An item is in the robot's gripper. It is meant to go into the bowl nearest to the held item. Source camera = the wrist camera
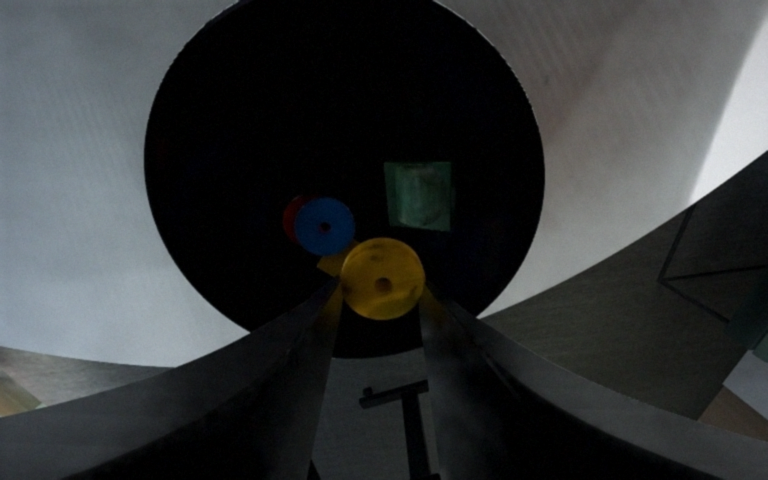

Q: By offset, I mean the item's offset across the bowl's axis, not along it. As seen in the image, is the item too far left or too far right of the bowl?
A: Too far right
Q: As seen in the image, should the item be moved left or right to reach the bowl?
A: Left
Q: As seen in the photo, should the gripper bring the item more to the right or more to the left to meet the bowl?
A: It should bring it more to the left.
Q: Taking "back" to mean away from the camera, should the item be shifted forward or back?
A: forward
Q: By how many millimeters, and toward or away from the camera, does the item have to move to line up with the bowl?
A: 17.5 mm toward the camera.
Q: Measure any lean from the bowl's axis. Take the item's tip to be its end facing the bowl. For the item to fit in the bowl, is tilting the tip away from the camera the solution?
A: No
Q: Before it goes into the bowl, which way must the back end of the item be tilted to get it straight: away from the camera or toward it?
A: The back end must be tilted 6.4° away from the camera.
